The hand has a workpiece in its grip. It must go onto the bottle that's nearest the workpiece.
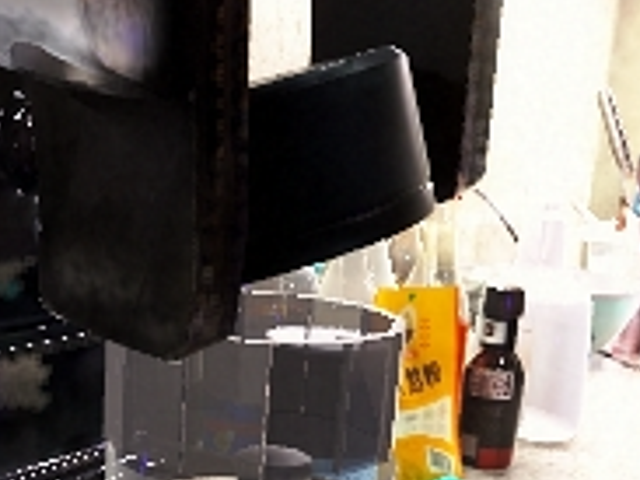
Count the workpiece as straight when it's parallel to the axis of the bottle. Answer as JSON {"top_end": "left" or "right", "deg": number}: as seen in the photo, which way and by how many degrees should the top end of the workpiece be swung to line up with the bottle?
{"top_end": "right", "deg": 16.6}

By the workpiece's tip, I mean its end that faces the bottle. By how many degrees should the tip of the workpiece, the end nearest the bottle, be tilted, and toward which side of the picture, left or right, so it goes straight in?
16.6° to the left
